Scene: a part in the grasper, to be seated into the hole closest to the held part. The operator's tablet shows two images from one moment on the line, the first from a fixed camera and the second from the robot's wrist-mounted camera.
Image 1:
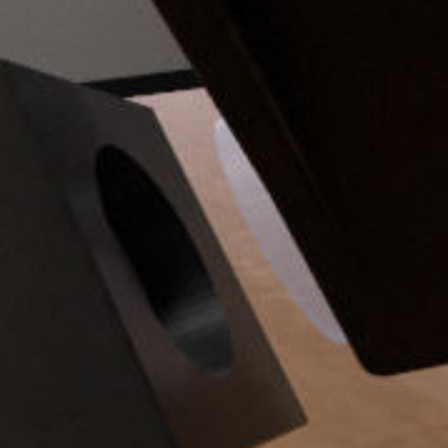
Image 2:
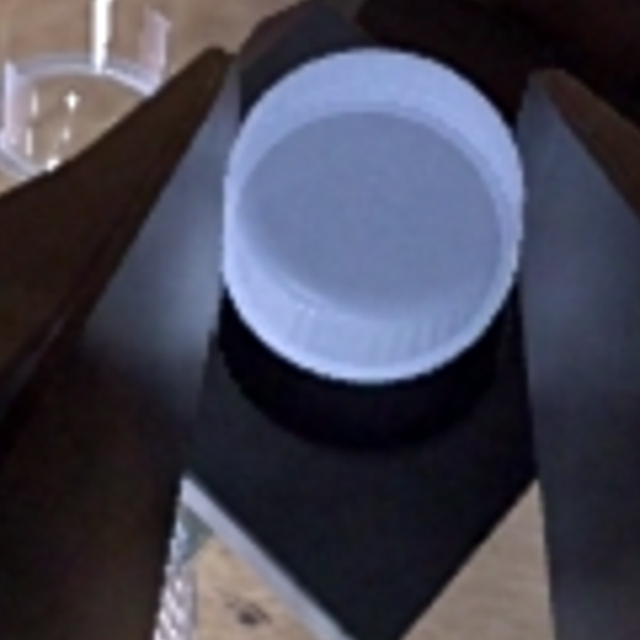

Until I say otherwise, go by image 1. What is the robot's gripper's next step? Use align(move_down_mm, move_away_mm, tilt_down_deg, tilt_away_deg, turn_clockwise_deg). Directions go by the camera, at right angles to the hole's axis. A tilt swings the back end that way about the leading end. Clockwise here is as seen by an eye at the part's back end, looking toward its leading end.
align(-1.9, -1.8, 0, 0, 0)
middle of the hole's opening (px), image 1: [164, 256]
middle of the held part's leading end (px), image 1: [281, 227]
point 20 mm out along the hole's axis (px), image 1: [334, 188]
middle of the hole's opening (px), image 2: [363, 302]
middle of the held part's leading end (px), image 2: [367, 233]
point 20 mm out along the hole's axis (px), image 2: [376, 231]
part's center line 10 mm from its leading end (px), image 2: [374, 193]
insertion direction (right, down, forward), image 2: [-0.06, 0.47, 0.88]
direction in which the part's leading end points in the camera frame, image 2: [-0.07, 0.46, 0.88]
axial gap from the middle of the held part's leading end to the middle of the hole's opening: 12.8 mm
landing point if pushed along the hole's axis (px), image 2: [359, 277]
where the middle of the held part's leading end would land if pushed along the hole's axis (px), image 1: [175, 269]
